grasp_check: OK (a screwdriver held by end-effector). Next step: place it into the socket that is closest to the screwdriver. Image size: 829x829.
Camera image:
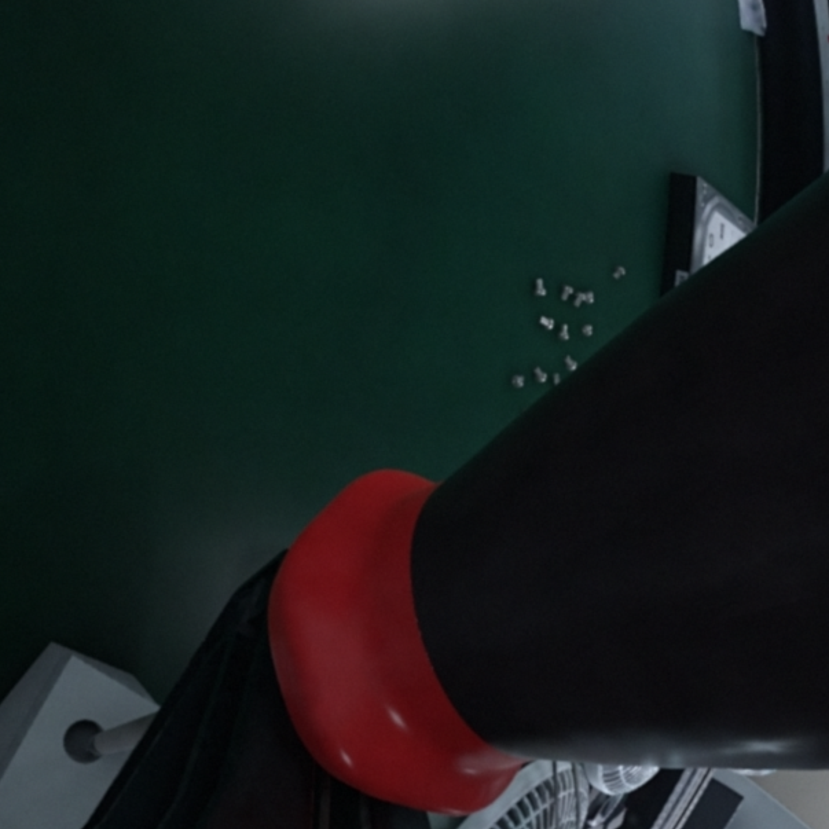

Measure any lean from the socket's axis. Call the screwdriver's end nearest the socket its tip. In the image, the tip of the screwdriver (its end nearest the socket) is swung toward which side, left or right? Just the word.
left

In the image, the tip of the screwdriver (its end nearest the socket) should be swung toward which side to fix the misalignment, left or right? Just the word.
right

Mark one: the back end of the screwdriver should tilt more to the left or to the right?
left

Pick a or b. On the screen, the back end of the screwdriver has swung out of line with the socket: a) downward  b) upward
b
